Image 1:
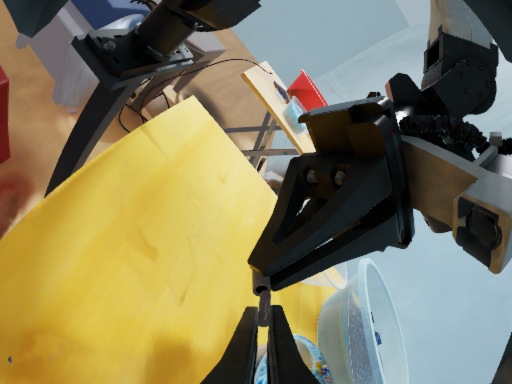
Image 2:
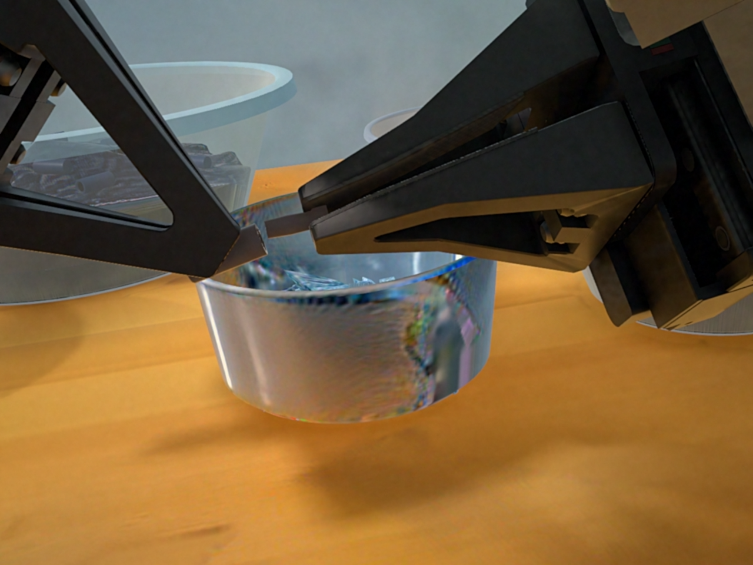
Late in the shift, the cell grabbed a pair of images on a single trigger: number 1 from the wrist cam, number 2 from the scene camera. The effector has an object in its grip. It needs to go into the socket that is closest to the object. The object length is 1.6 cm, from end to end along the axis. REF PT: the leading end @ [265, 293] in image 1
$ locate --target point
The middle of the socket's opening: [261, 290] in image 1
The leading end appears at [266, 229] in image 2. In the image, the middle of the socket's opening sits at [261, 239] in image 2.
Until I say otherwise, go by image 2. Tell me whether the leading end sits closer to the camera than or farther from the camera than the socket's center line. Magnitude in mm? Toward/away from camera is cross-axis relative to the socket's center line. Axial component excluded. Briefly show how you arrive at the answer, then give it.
Image 2: leading end at [266, 229], socket at [261, 239]
Image 1: leading end at [265, 293], socket at [261, 290]
Let g be the gap along the axis, d the offset away from image 2's camera, and s the offset downward in image 2
s ≈ -1.7 mm
In image 2 it looks 2.0 mm out along the axis: 1.0 g + 0.1 d = 2.0
In image 1 it looks 1.4 mm out along the axis: 0.7 g + 0.68 d + 0.21 s = 1.4
Solving: g = 1.9 mm, d = 0.6 mm
Answer: Farther, 0.6 mm
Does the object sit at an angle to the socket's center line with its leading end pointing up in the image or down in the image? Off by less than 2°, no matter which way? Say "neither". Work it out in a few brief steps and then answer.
Leading end at [266, 229]
10 mm back along its center line: [304, 221]
If it were straight, that would be at [303, 215]
The difference has a component of 5.9 px down in the image
At about 3.97 px/mm, that's 5.9 / 3.97 = 1.5 mm
Its back end leans asin(1.5 / 10) = 9° that way, so its leading end points up in the image
Answer: Up
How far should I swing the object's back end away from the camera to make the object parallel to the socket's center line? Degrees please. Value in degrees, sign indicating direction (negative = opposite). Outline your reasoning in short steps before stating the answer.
If it were straight, the object would be seen about 85° from end-on
It's seen about 90° from end-on
Its back end leans 90 - 85 = 5° farther from the camera, so its leading end points closer to the camera
Answer: -5
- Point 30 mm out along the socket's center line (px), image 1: [264, 345]
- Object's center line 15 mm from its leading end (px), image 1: [263, 321]
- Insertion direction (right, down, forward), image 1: [-0.01, -0.37, 0.93]
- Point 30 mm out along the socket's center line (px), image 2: [372, 196]
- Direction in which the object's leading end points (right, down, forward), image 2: [-0.97, 0.22, -0.11]
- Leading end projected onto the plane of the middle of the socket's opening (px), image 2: [258, 232]
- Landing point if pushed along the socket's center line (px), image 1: [265, 290]
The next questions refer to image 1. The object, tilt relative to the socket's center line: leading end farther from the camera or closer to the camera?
Closer
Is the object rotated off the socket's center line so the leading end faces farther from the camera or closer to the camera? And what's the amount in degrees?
Closer, 8°
